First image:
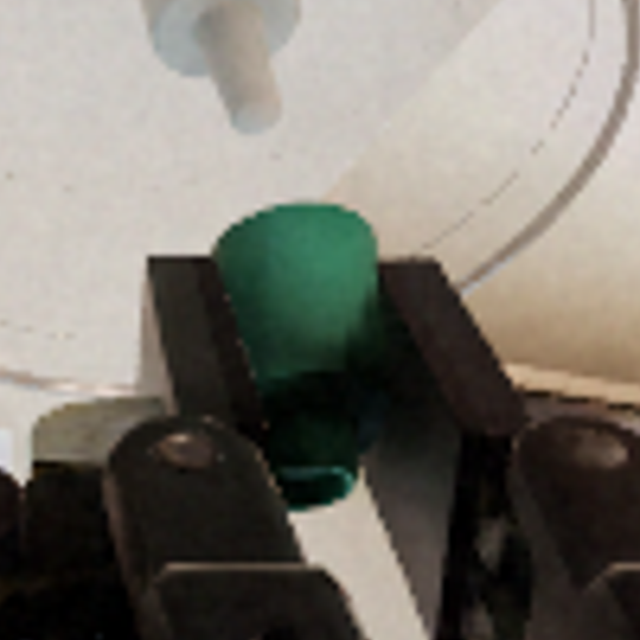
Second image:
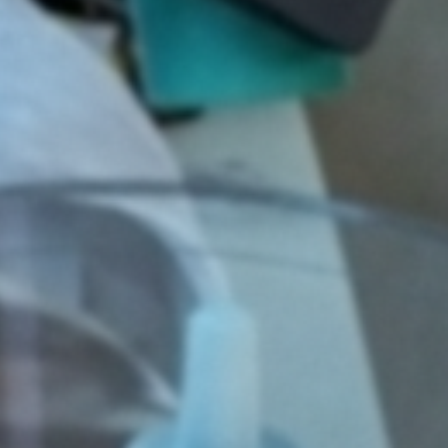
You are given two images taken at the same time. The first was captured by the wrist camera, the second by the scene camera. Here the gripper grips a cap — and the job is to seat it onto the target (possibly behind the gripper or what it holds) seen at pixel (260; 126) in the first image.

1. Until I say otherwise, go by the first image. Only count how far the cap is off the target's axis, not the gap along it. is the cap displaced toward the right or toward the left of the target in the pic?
toward the left
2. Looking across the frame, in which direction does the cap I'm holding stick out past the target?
To the left.
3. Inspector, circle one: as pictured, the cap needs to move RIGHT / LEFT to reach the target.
Right
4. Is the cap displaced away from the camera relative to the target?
No
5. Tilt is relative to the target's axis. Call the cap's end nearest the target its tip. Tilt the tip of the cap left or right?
Left
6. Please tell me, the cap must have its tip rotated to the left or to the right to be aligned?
To the left.
